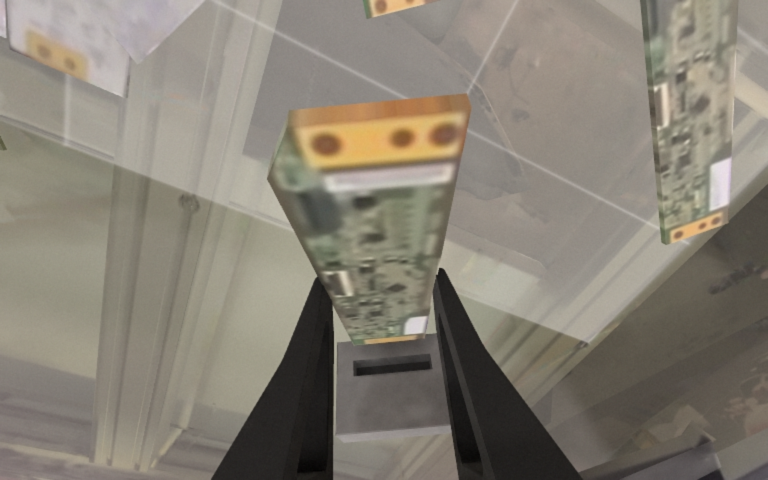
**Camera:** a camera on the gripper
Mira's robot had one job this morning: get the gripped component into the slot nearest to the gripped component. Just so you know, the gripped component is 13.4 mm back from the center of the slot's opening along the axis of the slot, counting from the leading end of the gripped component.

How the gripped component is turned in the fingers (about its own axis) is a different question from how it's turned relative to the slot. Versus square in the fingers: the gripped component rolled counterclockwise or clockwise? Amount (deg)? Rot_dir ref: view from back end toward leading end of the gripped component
Counterclockwise, 1.1 deg

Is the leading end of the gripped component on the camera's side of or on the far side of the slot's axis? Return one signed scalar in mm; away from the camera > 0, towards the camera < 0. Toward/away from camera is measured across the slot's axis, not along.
11

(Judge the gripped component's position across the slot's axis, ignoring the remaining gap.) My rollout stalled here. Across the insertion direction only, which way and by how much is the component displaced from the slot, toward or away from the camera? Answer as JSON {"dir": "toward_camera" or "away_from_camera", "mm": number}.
{"dir": "away_from_camera", "mm": 11}

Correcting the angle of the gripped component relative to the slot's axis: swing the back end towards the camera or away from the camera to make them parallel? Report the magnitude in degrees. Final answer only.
Away, 7.8 deg

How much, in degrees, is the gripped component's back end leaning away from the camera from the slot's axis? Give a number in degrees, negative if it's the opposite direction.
-7.8

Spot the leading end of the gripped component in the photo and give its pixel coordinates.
(388, 338)

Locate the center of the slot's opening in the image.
(392, 364)

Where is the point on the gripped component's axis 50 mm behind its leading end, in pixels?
(384, 312)

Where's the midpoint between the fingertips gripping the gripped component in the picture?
(380, 277)

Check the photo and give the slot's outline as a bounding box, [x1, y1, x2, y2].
[353, 353, 432, 376]

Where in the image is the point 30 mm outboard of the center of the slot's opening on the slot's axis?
(389, 346)

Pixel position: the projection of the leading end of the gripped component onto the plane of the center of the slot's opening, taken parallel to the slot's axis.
(389, 347)

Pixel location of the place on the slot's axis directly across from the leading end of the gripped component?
(391, 357)
